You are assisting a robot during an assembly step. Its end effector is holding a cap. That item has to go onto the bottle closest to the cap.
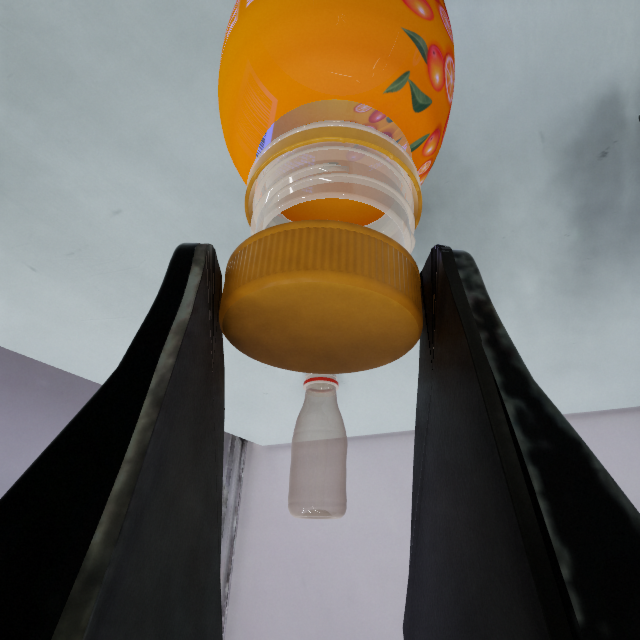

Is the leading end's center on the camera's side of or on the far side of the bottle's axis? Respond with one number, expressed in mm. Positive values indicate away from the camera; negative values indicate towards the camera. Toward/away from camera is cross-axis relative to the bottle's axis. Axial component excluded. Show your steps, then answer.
Leading end at [322, 287], bottle at [332, 254]
Gap along the axis ≈ 7.1 mm
Pushed straight on, it lands at [323, 260]
Its miss has a component of 6.3 px away from the camera
Scale that way ≈ 3.0 px/mm
Offset = 6.3 / 3.0 = 2.1 mm
Final answer: 2.1

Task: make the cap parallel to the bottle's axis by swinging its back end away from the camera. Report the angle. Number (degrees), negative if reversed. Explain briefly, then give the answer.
Leading end at [322, 287]
10 mm back along its center line: [320, 329]
If it were straight, that would be at [321, 329]
The difference has a component of 0.4 px away from the camera
At about 2.5 px/mm, that's 0.4 / 2.5 = 0.2 mm
Its back end leans asin(0.2 / 10) = 1° that way, so its leading end points towards the camera
Final answer: -1

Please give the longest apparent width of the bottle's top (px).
158 px

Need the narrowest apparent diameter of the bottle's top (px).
105 px

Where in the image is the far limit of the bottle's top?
[330, 298]

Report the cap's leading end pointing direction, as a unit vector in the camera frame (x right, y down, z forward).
[0.04, -0.87, 0.50]

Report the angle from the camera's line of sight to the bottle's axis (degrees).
50 deg

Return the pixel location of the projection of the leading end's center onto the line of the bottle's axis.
[331, 281]
